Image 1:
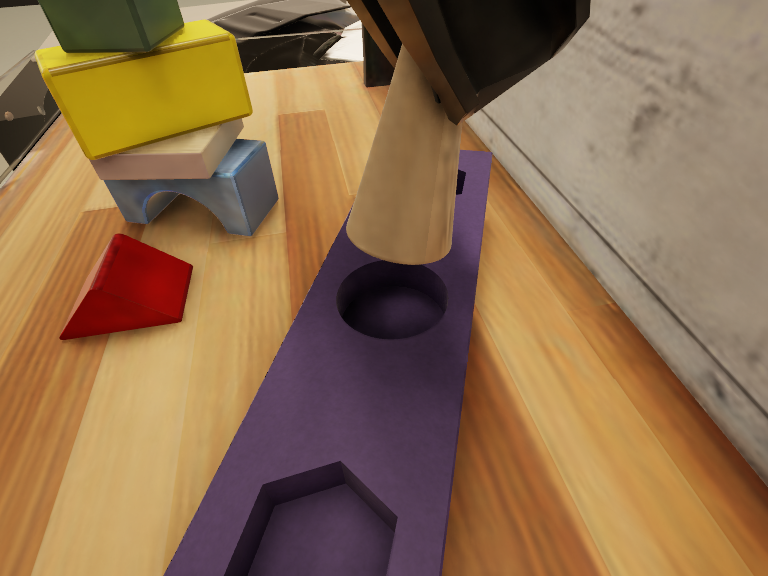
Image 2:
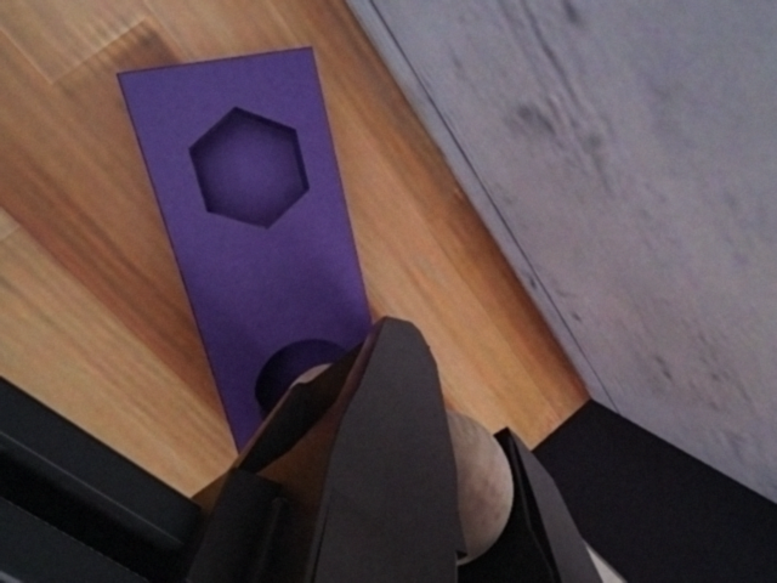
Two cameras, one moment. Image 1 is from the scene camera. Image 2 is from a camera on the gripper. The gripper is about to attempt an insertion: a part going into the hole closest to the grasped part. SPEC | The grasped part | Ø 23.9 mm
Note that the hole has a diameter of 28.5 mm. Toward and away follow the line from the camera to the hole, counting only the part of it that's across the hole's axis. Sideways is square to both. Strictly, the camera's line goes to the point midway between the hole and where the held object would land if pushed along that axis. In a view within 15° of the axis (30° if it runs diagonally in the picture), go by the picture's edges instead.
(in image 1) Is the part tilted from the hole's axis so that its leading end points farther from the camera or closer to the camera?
closer
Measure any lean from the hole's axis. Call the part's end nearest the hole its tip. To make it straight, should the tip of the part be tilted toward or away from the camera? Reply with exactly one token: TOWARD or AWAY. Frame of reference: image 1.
AWAY
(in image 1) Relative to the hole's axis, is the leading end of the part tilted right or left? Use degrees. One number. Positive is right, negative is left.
-11
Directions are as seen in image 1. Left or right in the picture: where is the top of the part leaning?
Right
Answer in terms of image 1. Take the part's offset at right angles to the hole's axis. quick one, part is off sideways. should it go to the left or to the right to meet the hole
to the left
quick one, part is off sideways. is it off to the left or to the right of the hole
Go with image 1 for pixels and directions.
to the right
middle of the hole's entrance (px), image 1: (392,295)
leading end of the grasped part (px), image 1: (398,237)
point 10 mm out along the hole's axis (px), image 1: (391,266)
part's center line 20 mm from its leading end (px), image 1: (415,149)
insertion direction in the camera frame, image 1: [0.04, 0.72, 0.69]
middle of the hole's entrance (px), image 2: (310,390)
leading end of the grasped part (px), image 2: (330,414)
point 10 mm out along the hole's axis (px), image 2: (317,406)
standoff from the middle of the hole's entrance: 0.0181 m
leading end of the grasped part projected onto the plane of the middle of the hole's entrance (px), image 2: (315,385)
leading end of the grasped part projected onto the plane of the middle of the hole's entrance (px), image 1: (399,294)
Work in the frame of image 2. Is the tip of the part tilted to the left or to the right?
The tip is tilted to the left.
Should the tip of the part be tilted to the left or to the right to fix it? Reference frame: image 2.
The tip should be tilted to the right.
